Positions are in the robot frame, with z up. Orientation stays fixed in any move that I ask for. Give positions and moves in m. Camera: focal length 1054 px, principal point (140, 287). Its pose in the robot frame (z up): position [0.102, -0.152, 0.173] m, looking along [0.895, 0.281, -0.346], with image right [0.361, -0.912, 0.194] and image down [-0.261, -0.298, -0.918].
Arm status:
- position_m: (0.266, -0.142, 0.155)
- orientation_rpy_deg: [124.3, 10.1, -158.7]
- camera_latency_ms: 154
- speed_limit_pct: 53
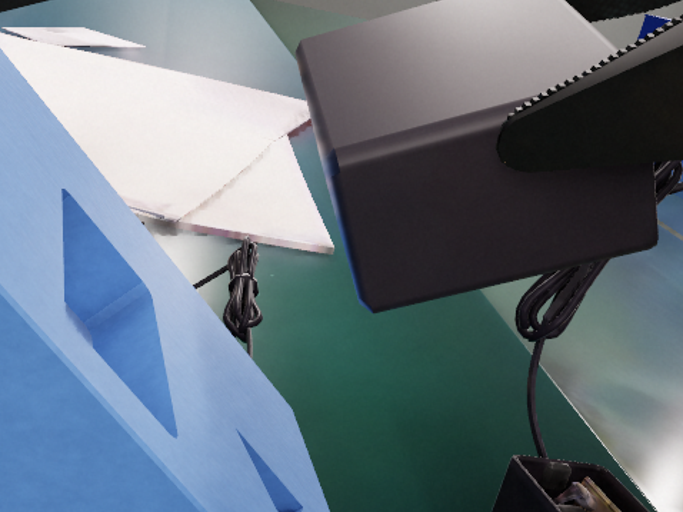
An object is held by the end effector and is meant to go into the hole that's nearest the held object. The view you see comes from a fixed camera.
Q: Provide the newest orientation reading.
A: [124.3, 10.1, -158.7]
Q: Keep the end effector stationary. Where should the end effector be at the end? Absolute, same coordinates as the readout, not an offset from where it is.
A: (0.266, -0.142, 0.155)
